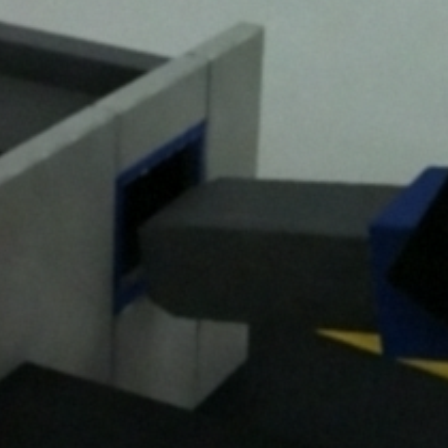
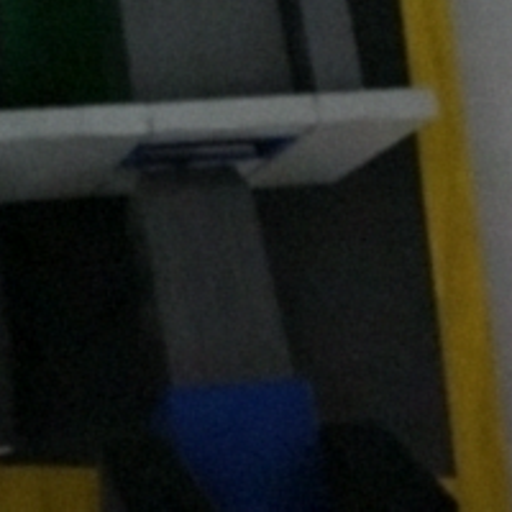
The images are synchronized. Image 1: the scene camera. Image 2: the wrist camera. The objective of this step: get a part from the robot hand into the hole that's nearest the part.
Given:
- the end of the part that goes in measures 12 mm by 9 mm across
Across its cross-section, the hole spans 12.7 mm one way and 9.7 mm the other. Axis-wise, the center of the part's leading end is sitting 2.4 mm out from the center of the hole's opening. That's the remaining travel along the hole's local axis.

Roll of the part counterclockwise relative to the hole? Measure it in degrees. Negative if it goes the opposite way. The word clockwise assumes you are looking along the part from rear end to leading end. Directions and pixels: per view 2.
+1

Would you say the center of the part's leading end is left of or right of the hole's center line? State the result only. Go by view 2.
left
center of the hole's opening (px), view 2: (207, 151)
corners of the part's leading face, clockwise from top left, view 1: (131, 225), (190, 181), (202, 260), (145, 309)
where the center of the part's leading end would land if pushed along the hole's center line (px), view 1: (145, 238)

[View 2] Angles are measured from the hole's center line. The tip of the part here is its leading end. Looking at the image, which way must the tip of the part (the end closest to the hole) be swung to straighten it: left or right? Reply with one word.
right

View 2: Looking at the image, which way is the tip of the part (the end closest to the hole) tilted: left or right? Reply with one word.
left
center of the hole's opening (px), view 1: (161, 216)

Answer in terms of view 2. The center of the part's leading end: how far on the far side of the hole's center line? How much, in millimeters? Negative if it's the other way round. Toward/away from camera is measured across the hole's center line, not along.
+0.4
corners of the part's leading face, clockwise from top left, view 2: (135, 167), (239, 160), (226, 187), (125, 194)
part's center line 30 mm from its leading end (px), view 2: (240, 472)

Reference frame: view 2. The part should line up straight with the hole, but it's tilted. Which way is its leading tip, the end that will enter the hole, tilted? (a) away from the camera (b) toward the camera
a

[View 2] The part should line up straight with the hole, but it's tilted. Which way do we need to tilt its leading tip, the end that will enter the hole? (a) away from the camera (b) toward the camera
b
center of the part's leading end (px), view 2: (181, 177)
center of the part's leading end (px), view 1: (168, 243)
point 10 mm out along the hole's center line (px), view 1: (258, 240)
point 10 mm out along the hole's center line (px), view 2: (222, 247)
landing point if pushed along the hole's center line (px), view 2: (178, 155)
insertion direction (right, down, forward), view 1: [-0.90, -0.21, 0.37]
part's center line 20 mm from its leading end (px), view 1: (371, 256)

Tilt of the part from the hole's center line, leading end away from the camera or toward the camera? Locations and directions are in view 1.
away

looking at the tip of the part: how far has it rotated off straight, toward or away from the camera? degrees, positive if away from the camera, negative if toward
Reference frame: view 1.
+5°
